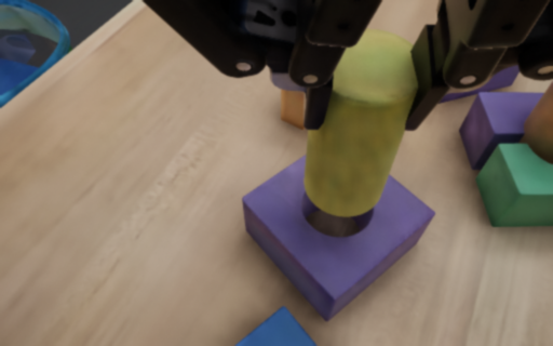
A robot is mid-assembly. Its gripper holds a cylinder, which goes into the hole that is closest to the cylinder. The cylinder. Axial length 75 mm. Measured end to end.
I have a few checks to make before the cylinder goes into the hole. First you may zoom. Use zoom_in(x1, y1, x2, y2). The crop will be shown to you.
zoom_in(170, 0, 510, 340)
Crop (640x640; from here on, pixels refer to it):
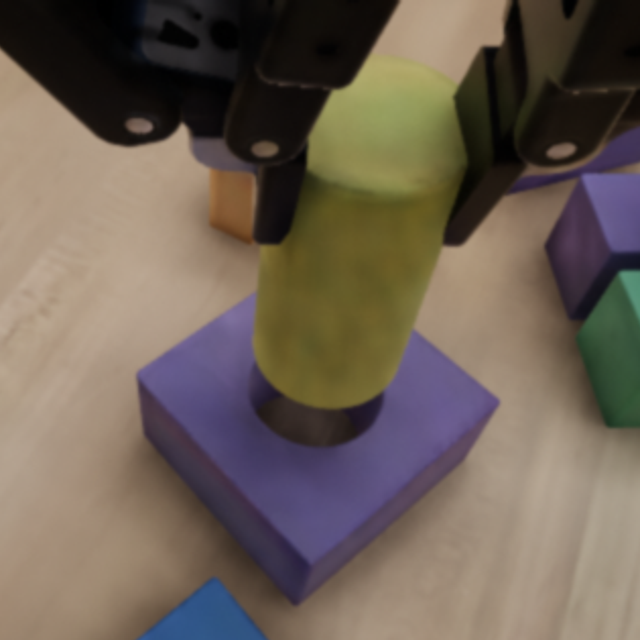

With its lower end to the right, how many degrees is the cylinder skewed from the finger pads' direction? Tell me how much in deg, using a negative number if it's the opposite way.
0

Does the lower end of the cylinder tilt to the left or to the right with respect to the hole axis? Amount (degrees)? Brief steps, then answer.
Lower end at (326, 345)
50 mm back along its center line: (355, 213)
If it were straight, that would be at (356, 209)
The difference has a component of 0.1 px to the left
At about 4.85 px/mm, that's 0.1 / 4.85 = 0.0 mm
Its top leans asin(0.0 / 50) = 0° that way
Final answer: 0 degrees

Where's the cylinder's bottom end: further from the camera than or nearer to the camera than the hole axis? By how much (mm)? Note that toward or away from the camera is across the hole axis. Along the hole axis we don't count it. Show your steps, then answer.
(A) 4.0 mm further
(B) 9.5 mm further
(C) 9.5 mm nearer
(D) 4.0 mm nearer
Lower end at (326, 345), hole at (315, 386)
Gap along the axis ≈ 27.0 mm
Pushed straight in, it lands at (314, 398)
Its miss has a component of 11.7 px nearer to the camera
Scale that way ≈ 2.95 px/mm
Offset = 11.7 / 2.95 = 4.0 mm
Final answer: D

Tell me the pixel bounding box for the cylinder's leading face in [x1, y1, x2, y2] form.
[252, 286, 400, 410]

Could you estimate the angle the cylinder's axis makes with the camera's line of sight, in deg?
34

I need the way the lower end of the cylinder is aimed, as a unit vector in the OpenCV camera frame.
[0.01, 0.57, 0.82]

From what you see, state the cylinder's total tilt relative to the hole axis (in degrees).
1

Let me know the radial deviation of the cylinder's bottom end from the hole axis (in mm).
4.0
